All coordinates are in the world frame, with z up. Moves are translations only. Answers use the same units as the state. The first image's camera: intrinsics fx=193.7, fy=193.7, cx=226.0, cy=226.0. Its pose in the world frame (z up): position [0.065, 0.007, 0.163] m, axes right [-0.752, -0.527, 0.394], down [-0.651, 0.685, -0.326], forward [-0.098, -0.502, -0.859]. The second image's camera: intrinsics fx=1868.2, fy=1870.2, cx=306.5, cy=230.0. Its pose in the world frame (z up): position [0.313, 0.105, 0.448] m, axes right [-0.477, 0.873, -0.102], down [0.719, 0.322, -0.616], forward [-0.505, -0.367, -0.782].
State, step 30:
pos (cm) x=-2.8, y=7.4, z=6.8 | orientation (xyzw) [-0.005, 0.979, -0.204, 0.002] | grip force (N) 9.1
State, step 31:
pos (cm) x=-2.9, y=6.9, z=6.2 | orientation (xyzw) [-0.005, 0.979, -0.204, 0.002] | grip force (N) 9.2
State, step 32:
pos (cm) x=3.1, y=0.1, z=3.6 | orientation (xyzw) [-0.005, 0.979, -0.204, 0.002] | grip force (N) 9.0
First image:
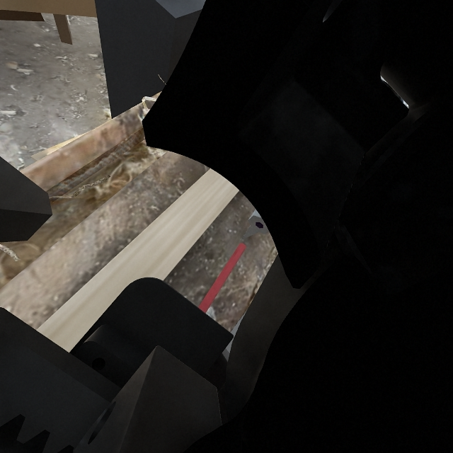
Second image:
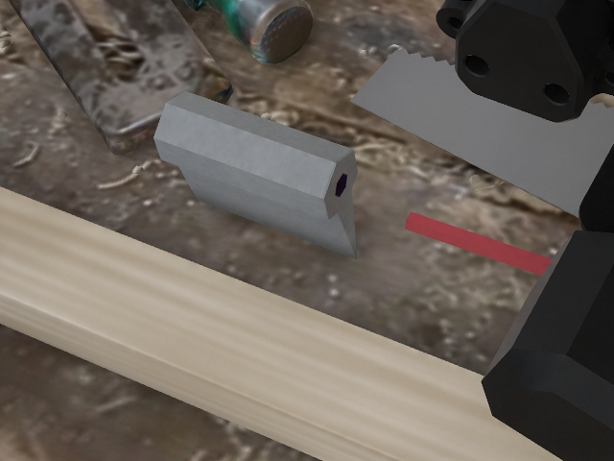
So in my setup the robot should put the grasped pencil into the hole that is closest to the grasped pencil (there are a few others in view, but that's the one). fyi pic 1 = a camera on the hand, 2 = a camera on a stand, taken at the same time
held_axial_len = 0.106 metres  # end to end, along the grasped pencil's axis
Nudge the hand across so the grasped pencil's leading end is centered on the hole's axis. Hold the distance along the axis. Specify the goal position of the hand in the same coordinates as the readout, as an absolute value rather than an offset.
x=3.0, y=0.1, z=4.0
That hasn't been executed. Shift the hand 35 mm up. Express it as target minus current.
x=0.0, y=0.0, z=3.5
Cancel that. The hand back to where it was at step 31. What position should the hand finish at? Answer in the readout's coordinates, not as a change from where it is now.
x=-2.9, y=6.9, z=6.2
